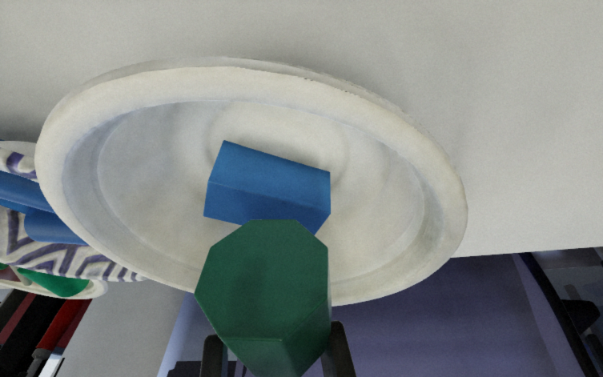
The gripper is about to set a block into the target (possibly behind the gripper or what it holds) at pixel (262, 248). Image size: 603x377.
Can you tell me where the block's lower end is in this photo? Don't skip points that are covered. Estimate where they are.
(281, 250)
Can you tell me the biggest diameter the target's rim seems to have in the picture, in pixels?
384 px
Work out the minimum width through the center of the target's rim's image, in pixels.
197 px
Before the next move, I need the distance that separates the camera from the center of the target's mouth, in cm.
12.0 cm
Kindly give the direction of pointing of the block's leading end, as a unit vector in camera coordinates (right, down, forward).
[0.06, -0.71, 0.70]
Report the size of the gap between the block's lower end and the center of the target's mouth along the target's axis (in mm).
3.2 mm
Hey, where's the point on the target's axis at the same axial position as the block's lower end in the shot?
(261, 255)
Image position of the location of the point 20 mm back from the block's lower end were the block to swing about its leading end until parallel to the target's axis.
(275, 302)
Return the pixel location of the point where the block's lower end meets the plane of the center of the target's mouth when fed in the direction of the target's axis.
(282, 243)
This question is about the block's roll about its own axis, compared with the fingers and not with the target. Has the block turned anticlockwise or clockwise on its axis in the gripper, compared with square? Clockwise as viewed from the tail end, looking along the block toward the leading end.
anticlockwise
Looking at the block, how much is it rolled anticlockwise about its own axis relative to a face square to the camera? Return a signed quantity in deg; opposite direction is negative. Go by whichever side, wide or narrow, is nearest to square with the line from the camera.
13.4
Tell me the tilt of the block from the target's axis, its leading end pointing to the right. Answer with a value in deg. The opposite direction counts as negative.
0.8
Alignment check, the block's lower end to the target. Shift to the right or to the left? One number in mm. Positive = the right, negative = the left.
-7.6
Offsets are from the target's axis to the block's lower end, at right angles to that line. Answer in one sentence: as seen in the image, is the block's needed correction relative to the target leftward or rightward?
Its needed correction is leftward.
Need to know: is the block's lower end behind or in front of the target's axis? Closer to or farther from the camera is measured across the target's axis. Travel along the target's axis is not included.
in front
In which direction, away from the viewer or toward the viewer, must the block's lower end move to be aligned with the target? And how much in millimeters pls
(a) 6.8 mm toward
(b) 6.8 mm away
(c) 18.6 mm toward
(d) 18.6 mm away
b
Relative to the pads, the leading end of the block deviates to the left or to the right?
right
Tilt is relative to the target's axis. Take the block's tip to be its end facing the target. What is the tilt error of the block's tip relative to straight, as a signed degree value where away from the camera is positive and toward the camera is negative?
+4.7°
